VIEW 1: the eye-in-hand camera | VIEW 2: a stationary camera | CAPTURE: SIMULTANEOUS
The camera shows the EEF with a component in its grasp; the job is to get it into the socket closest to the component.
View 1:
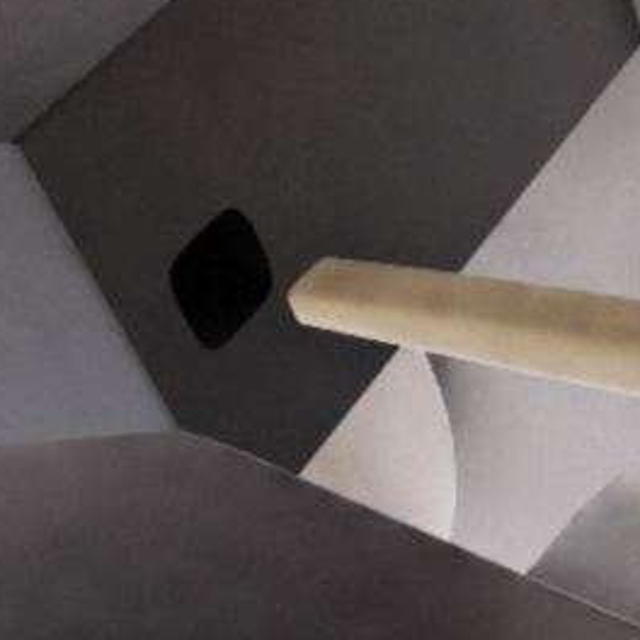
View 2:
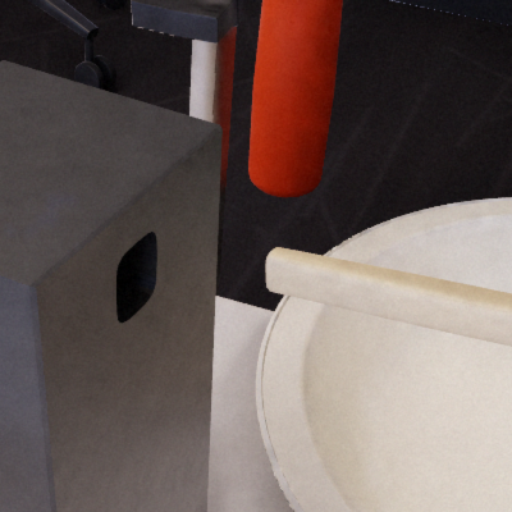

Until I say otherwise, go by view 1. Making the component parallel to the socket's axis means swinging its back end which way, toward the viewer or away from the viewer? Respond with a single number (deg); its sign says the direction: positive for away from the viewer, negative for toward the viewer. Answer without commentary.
5.7
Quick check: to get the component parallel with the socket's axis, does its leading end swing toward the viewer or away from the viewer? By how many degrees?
5.7° toward
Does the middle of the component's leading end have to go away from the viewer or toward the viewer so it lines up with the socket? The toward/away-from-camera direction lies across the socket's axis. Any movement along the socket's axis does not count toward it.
Away
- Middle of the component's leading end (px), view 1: (312, 289)
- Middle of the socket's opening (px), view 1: (222, 278)
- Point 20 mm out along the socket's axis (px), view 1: (403, 297)
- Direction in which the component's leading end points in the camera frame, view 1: [-0.68, -0.02, 0.73]
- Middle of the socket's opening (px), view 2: (137, 277)
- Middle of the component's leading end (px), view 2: (270, 268)
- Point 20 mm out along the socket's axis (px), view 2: (278, 327)
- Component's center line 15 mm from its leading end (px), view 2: (387, 293)
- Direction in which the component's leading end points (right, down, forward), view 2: [-0.91, -0.24, 0.33]
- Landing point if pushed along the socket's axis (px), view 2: (154, 229)
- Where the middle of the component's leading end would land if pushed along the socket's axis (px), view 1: (166, 274)
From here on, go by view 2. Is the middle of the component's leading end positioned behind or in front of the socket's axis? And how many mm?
0.5 mm behind
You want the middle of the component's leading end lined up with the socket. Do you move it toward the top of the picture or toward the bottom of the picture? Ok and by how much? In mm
6.5 mm down
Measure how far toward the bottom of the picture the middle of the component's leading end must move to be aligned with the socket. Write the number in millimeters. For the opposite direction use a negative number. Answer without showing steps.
6.5
